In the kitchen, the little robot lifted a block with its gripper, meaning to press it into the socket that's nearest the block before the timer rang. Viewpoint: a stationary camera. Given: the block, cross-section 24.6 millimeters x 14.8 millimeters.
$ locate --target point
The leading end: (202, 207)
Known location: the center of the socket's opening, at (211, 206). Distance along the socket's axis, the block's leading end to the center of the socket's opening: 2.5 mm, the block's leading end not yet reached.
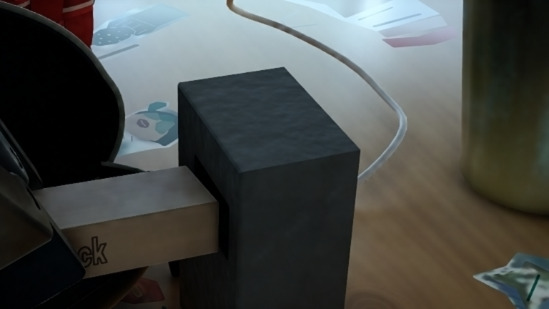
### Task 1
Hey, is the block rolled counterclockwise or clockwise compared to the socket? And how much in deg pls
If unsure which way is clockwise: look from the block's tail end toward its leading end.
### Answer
counterclockwise, 7°

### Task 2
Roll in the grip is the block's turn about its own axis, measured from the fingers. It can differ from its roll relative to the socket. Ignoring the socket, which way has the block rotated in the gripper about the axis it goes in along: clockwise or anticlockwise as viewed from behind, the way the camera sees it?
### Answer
anticlockwise

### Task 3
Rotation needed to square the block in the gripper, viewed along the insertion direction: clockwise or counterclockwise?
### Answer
Clockwise

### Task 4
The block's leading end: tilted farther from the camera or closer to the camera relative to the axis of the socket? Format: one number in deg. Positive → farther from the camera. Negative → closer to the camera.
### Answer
+3

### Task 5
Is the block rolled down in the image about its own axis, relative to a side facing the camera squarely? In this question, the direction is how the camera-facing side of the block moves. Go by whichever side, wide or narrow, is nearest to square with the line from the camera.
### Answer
yes
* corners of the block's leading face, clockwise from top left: (186, 164), (219, 201), (219, 252), (186, 212)
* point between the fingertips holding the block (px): (24, 245)
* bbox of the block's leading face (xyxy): [186, 164, 219, 252]
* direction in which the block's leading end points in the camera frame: [0.91, -0.15, 0.39]
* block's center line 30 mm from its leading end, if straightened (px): (92, 229)
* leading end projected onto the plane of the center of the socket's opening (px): (211, 205)
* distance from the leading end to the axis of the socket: 0.2 mm
